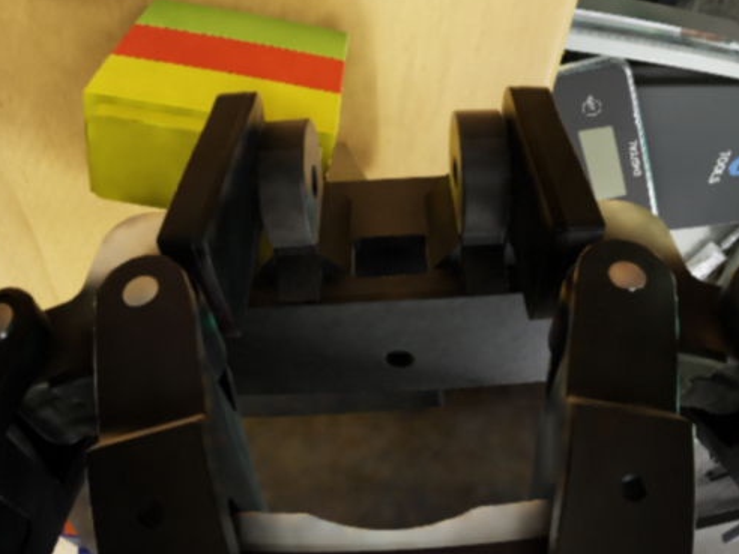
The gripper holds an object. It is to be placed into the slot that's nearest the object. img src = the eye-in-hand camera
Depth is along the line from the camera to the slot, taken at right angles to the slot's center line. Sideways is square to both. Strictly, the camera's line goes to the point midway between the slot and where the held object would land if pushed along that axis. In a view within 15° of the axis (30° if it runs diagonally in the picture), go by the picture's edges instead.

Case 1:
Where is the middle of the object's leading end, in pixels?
(398, 330)
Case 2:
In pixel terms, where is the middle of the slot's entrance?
(284, 355)
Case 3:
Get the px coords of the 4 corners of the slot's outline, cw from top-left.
(158, 308), (431, 289), (445, 405), (134, 421)
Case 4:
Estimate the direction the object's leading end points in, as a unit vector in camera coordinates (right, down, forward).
[-0.06, 0.71, 0.70]
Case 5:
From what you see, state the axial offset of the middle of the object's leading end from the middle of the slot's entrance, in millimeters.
11.1
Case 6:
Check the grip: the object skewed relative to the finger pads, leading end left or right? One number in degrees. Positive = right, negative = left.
2
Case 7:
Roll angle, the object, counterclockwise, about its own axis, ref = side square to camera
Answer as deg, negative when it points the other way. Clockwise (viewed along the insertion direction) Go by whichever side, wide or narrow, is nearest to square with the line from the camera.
-2
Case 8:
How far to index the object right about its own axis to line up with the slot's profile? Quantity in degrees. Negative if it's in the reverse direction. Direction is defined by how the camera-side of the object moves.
0
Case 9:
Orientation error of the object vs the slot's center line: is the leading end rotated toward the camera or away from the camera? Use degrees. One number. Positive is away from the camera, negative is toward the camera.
0
